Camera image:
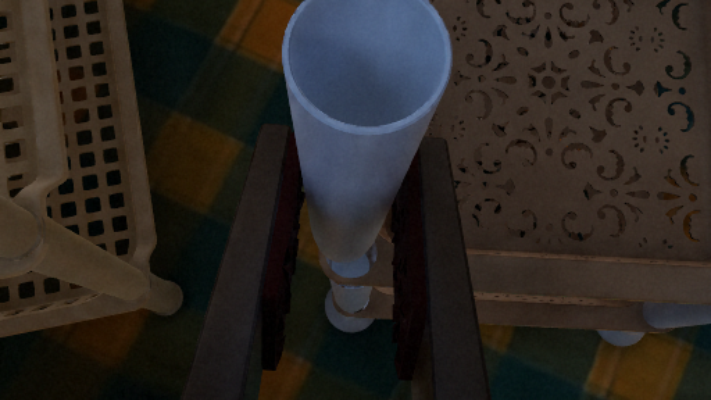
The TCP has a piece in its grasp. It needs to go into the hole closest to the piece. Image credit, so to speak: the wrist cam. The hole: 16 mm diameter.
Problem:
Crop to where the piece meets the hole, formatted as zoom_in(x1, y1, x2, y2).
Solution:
zoom_in(280, 150, 440, 310)
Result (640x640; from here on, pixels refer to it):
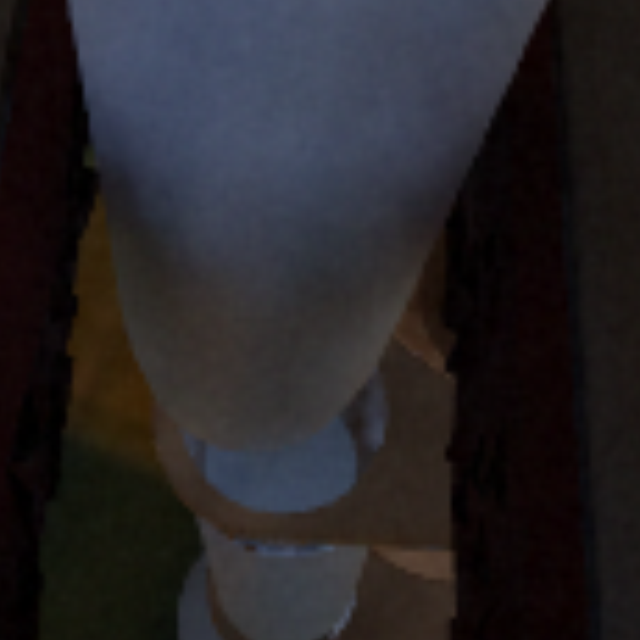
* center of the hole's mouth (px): (283, 409)
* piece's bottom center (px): (252, 343)
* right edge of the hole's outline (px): (388, 410)
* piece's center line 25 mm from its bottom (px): (261, 275)
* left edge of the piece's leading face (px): (140, 342)
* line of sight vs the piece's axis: 9°
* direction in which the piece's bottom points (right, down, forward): [-0.04, 0.21, 0.98]
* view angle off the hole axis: 9°
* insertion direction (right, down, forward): [-0.02, 0.23, 0.97]
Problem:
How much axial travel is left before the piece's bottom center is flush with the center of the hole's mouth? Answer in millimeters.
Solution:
Hard to tell from nearly end-on: probably 28 to 51 mm. A look from the side would help.
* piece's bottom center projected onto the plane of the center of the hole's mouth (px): (250, 416)
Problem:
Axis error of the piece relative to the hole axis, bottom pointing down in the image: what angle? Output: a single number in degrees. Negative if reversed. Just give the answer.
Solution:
-1
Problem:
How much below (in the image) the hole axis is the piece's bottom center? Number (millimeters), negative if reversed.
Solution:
0.5
